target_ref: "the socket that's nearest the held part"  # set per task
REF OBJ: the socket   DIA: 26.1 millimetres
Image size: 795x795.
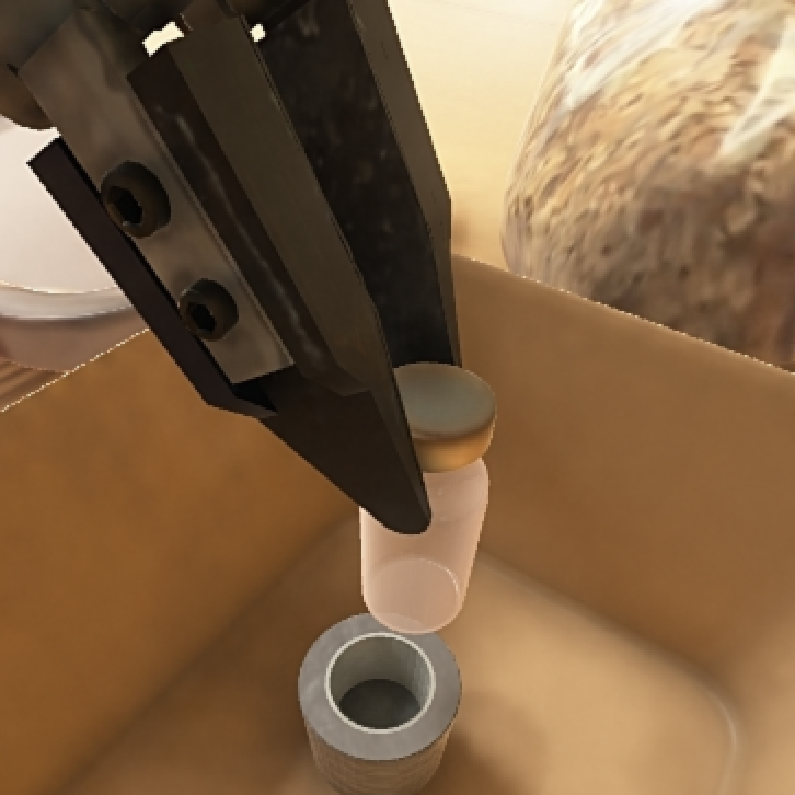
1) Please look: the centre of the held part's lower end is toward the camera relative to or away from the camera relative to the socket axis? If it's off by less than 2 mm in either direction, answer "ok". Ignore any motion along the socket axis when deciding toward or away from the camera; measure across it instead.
away
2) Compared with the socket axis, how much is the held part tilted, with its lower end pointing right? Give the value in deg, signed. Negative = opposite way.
1
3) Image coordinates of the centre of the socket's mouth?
(380, 680)
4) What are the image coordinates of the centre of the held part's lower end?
(413, 593)
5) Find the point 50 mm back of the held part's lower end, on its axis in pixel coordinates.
(432, 407)
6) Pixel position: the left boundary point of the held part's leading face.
(363, 589)
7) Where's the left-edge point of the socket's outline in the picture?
(329, 676)
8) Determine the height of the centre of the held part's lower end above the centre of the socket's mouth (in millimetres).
26.0 mm
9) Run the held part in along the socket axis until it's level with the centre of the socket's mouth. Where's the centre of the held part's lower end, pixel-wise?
(406, 647)
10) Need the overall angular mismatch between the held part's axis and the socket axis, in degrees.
1°
